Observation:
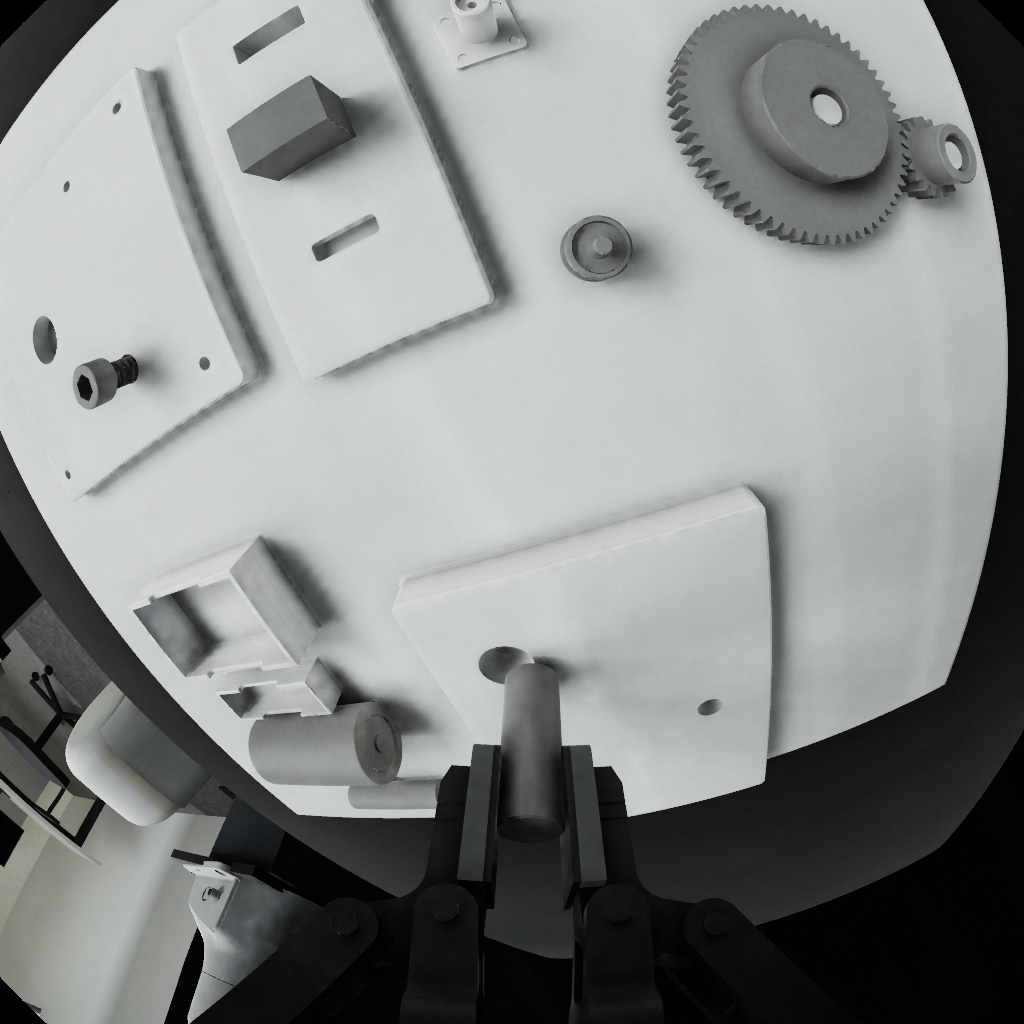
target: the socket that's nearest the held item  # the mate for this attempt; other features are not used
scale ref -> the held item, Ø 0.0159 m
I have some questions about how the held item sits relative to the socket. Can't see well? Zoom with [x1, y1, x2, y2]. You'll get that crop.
[400, 570, 700, 870]
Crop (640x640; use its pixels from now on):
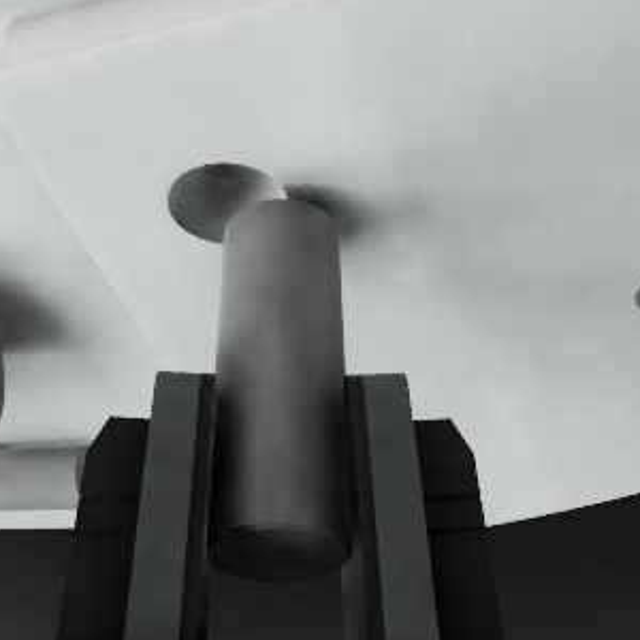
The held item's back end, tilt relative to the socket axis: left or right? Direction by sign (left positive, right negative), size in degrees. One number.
-1
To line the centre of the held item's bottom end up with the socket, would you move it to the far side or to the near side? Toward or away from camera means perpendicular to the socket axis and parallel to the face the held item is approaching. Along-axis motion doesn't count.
Near side
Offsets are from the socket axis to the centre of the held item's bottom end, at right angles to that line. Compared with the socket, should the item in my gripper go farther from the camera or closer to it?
It should go closer to the camera.
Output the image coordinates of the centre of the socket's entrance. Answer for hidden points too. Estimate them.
(227, 205)
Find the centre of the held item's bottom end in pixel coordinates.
(281, 235)
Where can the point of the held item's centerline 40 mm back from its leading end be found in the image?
(278, 486)
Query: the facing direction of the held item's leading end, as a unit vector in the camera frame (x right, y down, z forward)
[0.04, -0.46, 0.89]
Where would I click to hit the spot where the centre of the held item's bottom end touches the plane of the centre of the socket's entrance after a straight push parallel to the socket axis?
(282, 216)
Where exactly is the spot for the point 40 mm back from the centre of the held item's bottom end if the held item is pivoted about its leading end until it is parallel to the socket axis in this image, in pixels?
(270, 489)
